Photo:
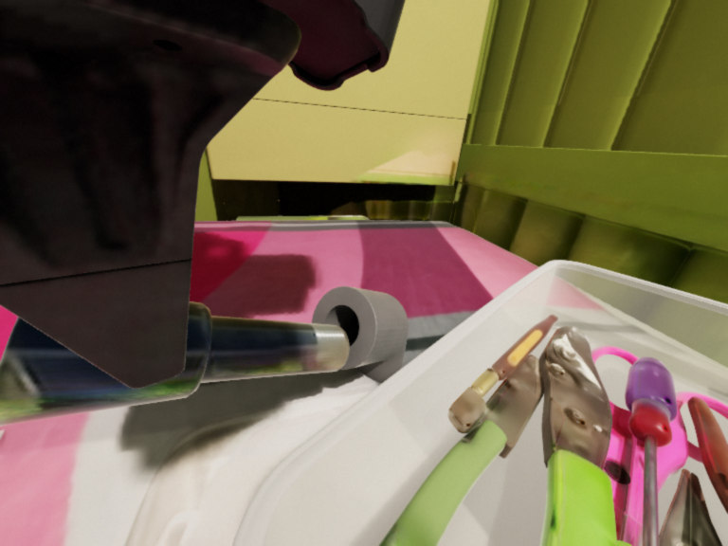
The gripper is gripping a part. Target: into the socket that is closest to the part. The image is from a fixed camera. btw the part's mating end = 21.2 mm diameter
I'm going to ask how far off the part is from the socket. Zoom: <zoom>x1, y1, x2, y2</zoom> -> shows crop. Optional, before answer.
<zoom>150, 276, 420, 546</zoom>
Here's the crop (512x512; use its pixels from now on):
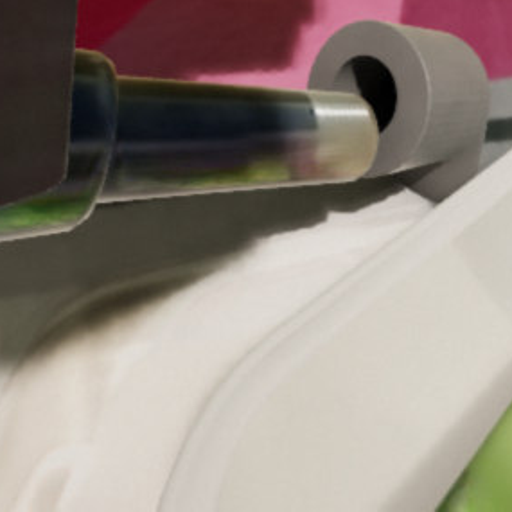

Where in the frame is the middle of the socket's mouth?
[362, 96]

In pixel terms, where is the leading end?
[353, 136]

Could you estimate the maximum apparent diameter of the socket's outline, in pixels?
84

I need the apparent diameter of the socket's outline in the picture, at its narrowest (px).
65

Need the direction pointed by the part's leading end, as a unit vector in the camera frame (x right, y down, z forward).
[0.73, 0.18, 0.66]

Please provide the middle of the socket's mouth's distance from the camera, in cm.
14.2 cm

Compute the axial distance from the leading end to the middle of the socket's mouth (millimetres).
8.2

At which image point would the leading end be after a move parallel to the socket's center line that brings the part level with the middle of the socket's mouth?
[372, 133]

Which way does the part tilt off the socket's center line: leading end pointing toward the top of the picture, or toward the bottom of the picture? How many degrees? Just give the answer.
5° down

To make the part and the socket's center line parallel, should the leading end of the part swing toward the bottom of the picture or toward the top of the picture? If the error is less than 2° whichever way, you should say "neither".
Up

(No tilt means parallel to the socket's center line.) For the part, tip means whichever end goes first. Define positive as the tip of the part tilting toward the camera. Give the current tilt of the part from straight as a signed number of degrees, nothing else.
14

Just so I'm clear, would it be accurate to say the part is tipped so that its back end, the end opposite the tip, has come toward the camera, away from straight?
No

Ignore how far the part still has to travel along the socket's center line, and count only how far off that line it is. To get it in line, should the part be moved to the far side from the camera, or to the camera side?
To the far side from the camera, 2.5 mm.

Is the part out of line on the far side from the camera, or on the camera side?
On the camera side, 2.5 mm.
